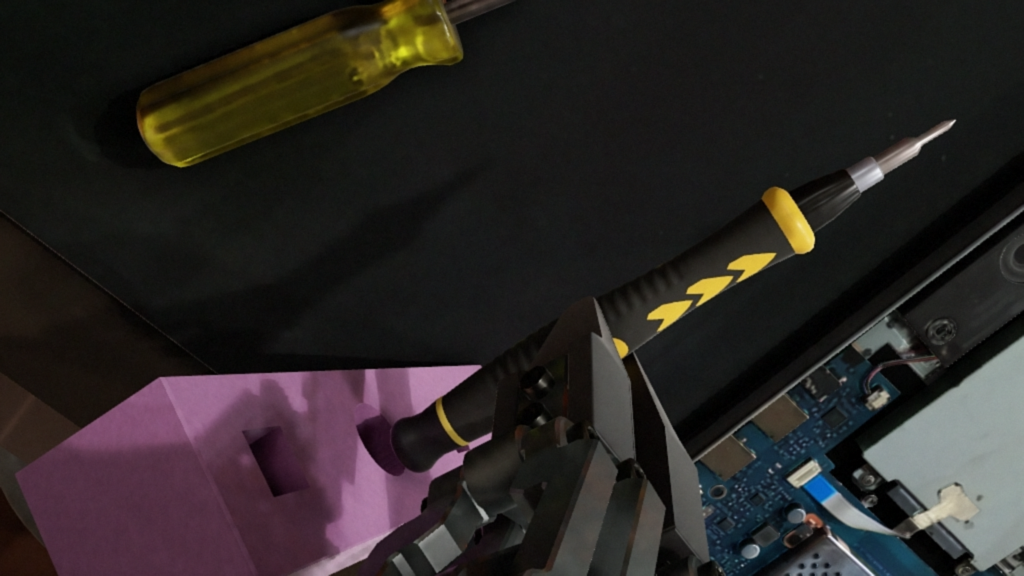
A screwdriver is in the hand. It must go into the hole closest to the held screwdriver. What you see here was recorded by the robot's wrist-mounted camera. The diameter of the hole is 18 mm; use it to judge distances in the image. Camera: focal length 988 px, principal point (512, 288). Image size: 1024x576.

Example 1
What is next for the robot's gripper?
Shift the screwdriver 5 mm up in the image and 4 mm closer to the camera. Then push it straight in.
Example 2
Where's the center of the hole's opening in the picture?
(380, 439)
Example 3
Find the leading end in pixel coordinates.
(402, 451)
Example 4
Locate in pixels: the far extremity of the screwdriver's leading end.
(411, 445)
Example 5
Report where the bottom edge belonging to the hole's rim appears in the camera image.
(401, 474)
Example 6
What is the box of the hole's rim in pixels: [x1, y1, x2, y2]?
[354, 402, 405, 476]
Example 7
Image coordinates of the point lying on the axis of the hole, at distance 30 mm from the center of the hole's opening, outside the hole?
(493, 370)
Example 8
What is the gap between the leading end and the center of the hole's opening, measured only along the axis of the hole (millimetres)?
1
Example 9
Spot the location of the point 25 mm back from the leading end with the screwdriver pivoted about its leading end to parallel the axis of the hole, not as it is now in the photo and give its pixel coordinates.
(494, 395)
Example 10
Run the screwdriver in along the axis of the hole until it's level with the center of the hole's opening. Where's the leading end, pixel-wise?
(398, 454)
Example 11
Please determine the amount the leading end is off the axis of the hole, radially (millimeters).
7
